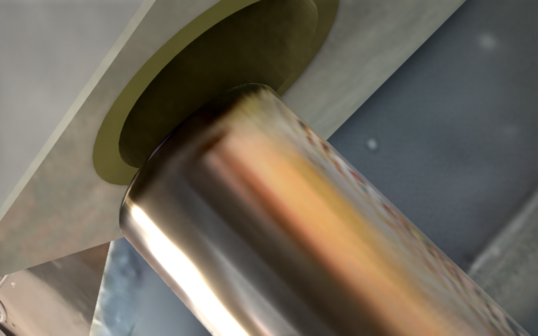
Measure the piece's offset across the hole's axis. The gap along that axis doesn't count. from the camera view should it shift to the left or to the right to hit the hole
to the right

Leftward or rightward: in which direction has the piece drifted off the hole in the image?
Leftward

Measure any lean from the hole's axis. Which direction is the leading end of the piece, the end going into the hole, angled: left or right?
left

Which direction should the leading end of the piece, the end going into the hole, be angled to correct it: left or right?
right

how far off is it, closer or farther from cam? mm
farther, 7.2 mm

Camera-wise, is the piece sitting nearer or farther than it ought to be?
farther

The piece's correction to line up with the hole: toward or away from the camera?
Toward
